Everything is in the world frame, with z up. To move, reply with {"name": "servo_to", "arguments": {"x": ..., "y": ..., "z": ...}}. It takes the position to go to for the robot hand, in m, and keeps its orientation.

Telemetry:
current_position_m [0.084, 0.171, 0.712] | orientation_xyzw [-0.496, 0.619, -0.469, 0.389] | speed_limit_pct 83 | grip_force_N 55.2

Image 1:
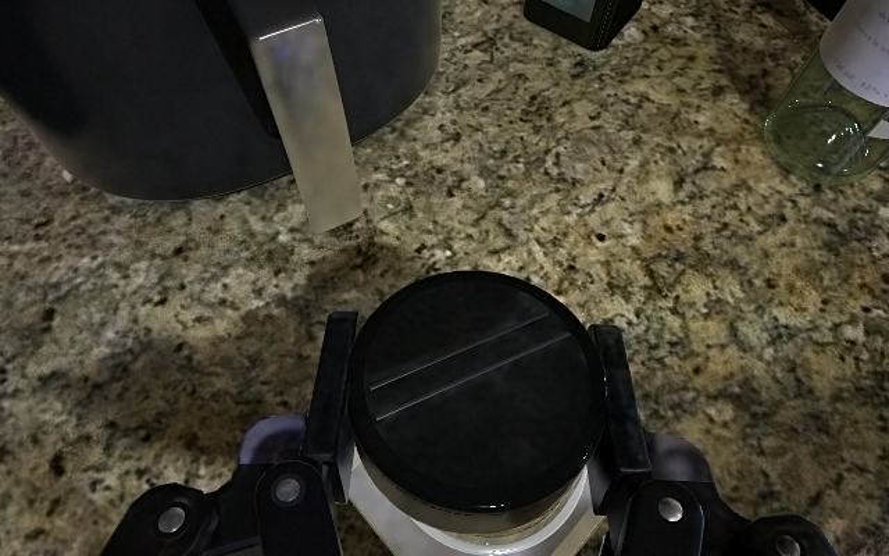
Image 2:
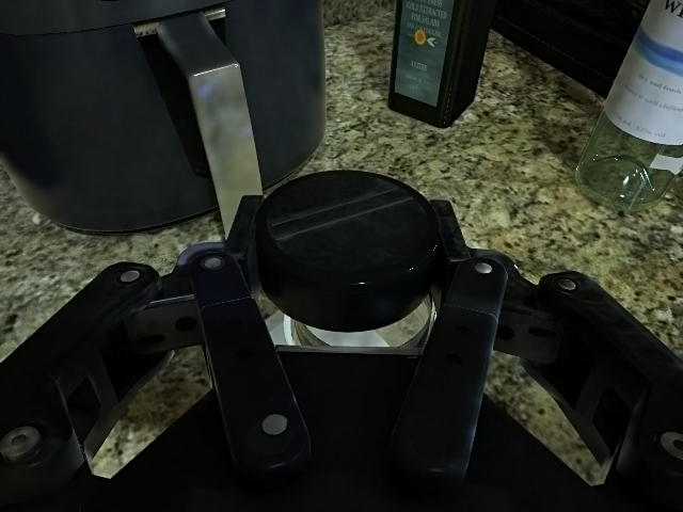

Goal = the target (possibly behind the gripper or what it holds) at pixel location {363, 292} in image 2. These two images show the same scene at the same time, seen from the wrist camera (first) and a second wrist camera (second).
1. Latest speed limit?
83%

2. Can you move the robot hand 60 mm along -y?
{"name": "servo_to", "arguments": {"x": 0.084, "y": 0.111, "z": 0.712}}
